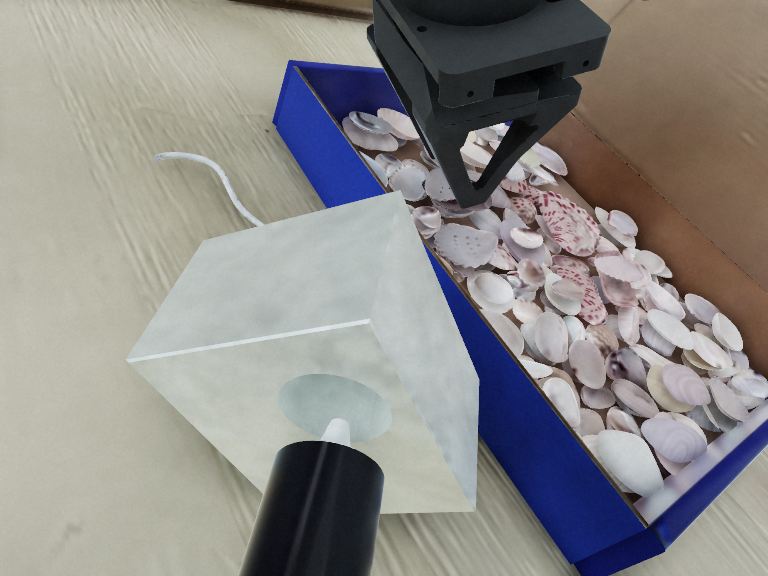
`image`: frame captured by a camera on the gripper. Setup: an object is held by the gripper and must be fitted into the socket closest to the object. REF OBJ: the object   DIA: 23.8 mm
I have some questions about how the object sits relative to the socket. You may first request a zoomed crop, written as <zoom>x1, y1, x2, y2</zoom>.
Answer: <zoom>210, 256, 530, 576</zoom>
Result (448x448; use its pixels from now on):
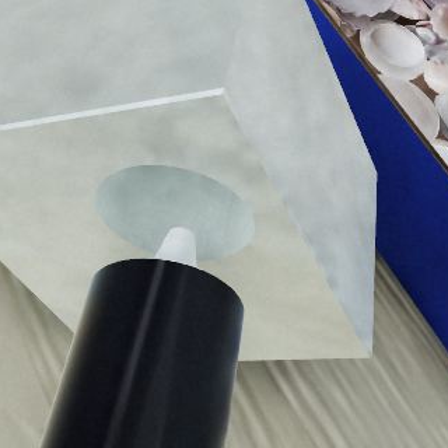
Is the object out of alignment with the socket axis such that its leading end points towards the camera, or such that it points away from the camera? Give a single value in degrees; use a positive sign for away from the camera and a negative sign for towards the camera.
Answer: +1
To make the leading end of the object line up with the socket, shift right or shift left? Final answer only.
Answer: Left
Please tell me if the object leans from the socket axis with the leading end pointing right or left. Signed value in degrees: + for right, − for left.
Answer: -1
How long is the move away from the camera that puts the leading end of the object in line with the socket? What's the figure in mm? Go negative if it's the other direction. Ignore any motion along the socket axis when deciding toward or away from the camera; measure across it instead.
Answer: -2.3
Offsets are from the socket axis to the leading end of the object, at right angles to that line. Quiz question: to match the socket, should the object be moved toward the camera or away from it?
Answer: Toward it
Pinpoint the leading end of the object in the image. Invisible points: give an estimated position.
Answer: [181, 235]
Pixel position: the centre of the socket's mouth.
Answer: [174, 216]
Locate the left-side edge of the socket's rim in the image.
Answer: [94, 196]
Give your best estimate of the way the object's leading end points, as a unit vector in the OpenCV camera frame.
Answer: [0.13, -0.66, 0.74]
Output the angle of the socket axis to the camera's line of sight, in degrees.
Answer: 58 deg
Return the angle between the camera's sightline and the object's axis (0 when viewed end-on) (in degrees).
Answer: 57 deg
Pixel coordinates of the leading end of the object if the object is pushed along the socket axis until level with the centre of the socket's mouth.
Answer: [183, 226]
